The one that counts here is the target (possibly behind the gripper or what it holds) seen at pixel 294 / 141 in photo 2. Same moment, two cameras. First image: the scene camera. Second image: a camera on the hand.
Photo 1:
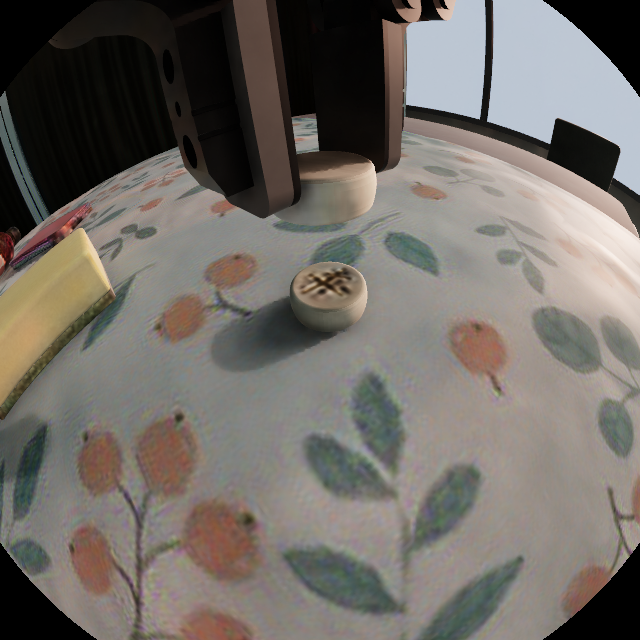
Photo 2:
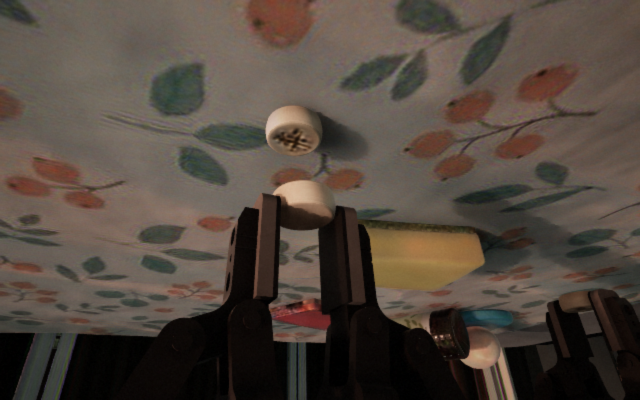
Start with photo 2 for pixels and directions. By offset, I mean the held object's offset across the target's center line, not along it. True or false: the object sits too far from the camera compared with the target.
False

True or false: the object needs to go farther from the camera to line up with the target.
True

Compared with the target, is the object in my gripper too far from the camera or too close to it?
It's too close to the camera.

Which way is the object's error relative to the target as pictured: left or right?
Right
